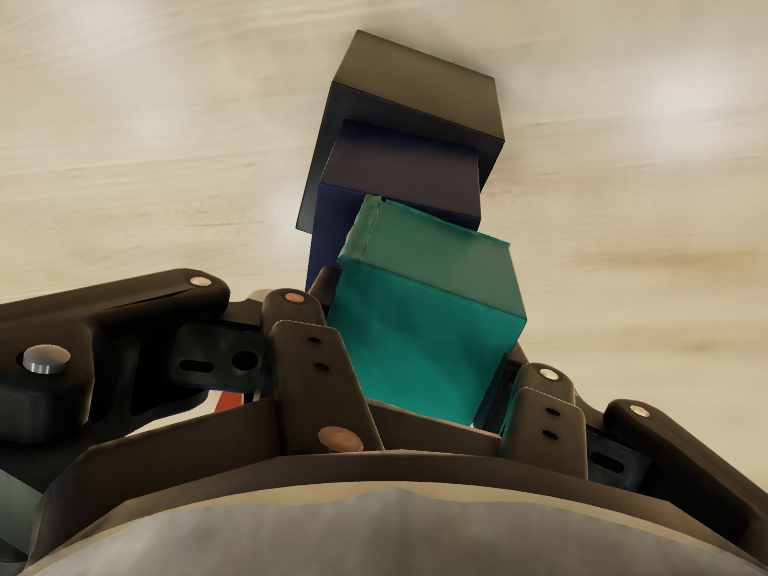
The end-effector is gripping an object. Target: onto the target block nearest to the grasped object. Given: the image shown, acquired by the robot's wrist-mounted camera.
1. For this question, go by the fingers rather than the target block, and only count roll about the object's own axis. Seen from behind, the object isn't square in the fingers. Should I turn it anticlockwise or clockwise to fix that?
anticlockwise
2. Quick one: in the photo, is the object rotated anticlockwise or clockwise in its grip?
It's rotated clockwise in its grip.
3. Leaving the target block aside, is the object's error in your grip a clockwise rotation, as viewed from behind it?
Yes
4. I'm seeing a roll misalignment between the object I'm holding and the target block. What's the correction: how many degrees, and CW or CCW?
7° CCW
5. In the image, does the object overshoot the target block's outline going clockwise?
Yes.
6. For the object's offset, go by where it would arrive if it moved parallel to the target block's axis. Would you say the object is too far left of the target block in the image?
No
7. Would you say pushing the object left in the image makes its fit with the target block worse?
No
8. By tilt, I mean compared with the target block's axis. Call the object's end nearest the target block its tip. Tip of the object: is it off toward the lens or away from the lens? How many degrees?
Away from the lens, 12°
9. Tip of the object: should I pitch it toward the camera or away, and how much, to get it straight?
Toward, 12°
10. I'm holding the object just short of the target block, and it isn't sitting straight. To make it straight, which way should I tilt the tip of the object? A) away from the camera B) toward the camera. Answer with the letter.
B
